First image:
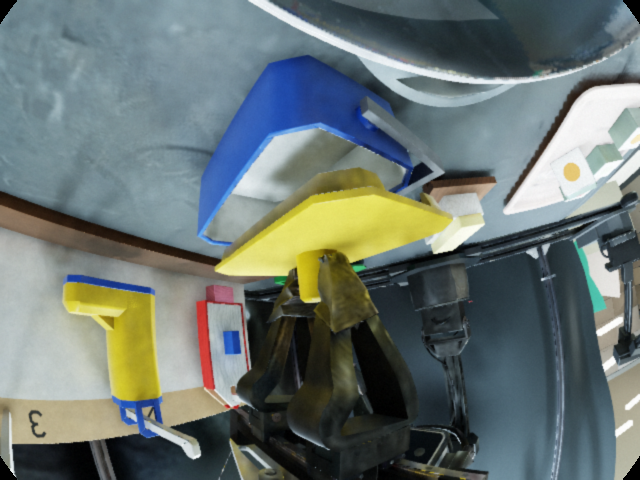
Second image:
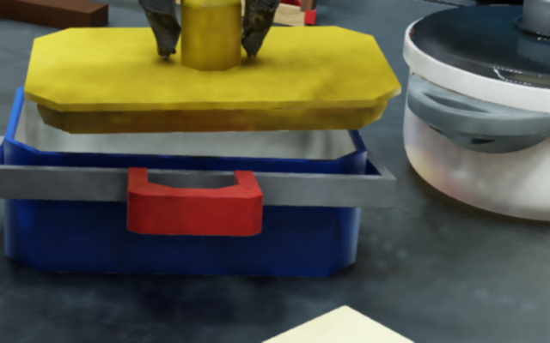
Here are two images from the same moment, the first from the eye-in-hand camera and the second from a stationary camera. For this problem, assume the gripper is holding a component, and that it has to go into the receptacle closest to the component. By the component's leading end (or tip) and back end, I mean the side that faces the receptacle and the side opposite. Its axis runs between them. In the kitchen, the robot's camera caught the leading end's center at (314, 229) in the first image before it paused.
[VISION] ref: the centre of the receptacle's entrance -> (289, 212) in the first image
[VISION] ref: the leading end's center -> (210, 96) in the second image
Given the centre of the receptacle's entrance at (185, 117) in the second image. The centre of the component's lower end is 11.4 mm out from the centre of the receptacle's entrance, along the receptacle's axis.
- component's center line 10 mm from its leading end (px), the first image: (316, 248)
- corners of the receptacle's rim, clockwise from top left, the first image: (291, 117), (420, 176), (290, 250), (197, 241)
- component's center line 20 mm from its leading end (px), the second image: (210, 41)
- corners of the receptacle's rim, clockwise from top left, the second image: (26, 79), (334, 90), (364, 160), (8, 149)
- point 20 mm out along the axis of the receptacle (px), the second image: (188, 64)
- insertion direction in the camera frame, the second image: [-0.07, 0.92, 0.38]
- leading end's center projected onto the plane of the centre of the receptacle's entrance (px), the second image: (208, 127)
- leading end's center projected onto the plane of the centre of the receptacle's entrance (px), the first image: (311, 209)
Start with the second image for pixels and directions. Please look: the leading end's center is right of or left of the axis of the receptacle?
right
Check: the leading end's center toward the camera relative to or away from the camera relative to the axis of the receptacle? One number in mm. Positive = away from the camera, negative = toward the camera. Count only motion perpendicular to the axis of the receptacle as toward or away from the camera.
-8
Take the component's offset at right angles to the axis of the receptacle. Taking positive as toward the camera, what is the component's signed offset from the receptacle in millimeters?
+8 mm
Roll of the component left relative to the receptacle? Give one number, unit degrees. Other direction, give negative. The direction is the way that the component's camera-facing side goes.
-1
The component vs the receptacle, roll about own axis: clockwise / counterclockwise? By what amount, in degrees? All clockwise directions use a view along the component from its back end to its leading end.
1° counterclockwise
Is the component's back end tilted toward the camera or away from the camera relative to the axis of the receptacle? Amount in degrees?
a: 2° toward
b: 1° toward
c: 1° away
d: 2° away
a
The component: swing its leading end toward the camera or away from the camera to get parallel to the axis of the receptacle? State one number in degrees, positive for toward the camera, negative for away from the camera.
2
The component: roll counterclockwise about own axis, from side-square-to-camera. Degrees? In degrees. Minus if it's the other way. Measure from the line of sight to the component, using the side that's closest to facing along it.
4
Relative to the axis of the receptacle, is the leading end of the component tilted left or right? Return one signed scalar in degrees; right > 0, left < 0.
3
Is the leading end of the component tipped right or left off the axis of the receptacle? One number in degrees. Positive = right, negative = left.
3
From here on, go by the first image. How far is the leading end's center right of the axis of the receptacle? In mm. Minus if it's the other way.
12
